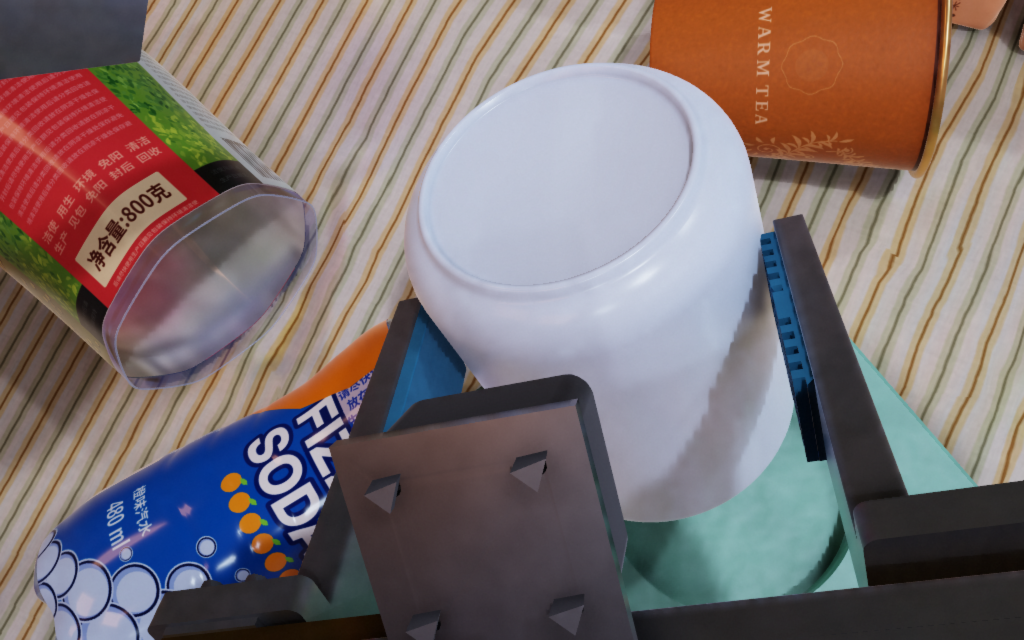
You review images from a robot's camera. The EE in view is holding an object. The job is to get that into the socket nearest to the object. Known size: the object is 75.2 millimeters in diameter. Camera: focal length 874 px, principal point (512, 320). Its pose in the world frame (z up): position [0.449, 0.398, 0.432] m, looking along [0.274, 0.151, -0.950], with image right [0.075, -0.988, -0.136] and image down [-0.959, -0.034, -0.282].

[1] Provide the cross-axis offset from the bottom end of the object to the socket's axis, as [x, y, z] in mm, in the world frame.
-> [-20.1, -23.6, 0.0]
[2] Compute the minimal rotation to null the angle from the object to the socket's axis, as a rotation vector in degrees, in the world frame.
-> [14, -15, 0]
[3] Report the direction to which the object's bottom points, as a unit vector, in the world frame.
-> [-0.26, -0.23, -0.94]
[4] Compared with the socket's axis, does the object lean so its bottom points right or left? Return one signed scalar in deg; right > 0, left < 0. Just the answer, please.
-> 12
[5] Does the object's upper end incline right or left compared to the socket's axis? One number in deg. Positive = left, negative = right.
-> 12
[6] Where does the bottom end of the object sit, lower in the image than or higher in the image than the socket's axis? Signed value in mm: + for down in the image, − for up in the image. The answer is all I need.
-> -21.8
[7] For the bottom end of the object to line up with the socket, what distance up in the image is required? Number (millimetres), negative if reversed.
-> -21.8
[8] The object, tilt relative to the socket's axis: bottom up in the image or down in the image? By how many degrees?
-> 16° down
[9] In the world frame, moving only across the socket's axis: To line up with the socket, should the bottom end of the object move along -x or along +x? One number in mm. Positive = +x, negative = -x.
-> -20.1
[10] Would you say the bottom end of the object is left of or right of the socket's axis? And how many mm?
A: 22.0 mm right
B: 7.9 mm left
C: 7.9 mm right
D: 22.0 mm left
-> D
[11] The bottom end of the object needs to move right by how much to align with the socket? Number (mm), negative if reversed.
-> 22.0
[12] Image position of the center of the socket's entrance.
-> (728, 484)
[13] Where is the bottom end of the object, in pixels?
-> (655, 394)
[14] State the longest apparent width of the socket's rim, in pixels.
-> 263
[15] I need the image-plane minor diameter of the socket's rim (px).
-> 248
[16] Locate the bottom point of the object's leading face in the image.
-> (654, 523)
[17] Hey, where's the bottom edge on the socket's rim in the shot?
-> (737, 616)
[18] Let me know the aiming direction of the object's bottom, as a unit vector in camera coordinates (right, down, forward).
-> [0.34, 0.52, 0.78]
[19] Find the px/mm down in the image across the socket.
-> 3.3
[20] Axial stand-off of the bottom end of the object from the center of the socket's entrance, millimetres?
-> Unclear when looking along the axis: roughly 9 to 39 mm. A side view would settle it.
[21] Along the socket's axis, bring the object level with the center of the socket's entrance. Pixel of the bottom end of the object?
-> (653, 416)
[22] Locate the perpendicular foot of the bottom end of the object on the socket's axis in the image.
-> (741, 471)
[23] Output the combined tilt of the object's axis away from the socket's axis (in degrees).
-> 20
